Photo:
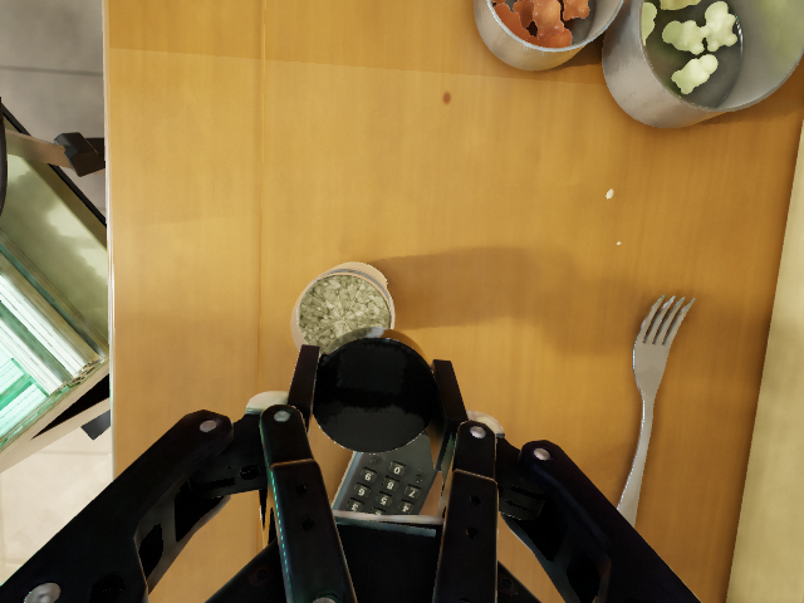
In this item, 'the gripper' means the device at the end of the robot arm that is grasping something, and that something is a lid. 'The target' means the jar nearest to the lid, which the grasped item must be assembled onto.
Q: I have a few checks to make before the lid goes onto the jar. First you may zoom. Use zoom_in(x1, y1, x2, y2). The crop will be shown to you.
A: zoom_in(240, 210, 580, 550)
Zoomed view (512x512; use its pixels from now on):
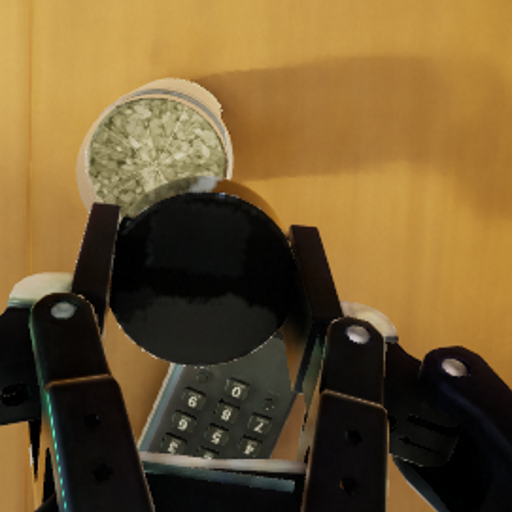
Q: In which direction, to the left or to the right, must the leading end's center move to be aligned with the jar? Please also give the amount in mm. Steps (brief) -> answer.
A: Leading end at [201, 260], jar at [156, 166]
Gap along the axis ≈ 19.6 mm
Pushed straight on, it lands at [202, 240]
Its miss has a component of 45.0 px to the right
Scale that way ≈ 3.62 px/mm
Offset = 45.0 / 3.62 = 12.4 mm
Answer: Left, 12.4 mm
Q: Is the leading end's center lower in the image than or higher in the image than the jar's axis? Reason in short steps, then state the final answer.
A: Leading end at [201, 260], jar at [156, 166]
Gap along the axis ≈ 19.6 mm
Pushed straight on, it lands at [202, 240]
Its miss has a component of 74.3 px toward the bottom of the picture
Scale that way ≈ 3.54 px/mm
Offset = 74.3 / 3.54 = 21.0 mm
Answer: Lower
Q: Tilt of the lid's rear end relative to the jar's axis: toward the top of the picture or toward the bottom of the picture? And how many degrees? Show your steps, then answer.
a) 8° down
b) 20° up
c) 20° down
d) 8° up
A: Leading end at [201, 260]
10 mm back along its center line: [202, 278]
If it were straight, that would be at [200, 273]
The difference has a component of 5.7 px toward the bottom of the picture
At about 4.07 px/mm, that's 5.7 / 4.07 = 1.4 mm
Its rear end leans asin(1.4 / 10) = 8° that way, so its leading end points toward the top of the picture
Answer: a
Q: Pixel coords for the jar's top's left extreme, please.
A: [88, 166]
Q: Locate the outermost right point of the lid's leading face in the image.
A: [290, 258]
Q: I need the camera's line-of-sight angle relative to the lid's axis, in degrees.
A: 25°
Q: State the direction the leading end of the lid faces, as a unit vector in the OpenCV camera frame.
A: [-0.08, -0.26, 0.96]
